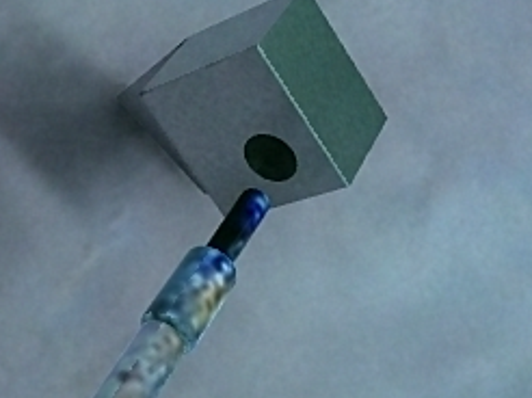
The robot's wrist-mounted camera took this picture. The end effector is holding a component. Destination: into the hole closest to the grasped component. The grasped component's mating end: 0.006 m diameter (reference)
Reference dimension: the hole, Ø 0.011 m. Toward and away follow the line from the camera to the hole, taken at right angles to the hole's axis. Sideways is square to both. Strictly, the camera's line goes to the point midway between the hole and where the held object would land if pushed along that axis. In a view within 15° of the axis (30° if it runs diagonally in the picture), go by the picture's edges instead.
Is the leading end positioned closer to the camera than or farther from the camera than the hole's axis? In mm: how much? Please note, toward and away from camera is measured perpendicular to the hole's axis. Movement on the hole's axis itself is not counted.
3 mm farther
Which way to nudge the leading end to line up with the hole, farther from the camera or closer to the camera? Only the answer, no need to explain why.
closer
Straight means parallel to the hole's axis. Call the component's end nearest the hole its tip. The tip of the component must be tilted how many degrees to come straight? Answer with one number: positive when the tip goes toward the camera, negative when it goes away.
-2°
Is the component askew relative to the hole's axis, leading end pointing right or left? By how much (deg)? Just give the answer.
0 degrees
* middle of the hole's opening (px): (270, 158)
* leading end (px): (257, 198)
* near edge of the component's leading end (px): (263, 189)
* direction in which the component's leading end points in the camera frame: [0.45, -0.58, 0.68]
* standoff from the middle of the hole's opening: 8 mm
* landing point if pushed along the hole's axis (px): (273, 174)
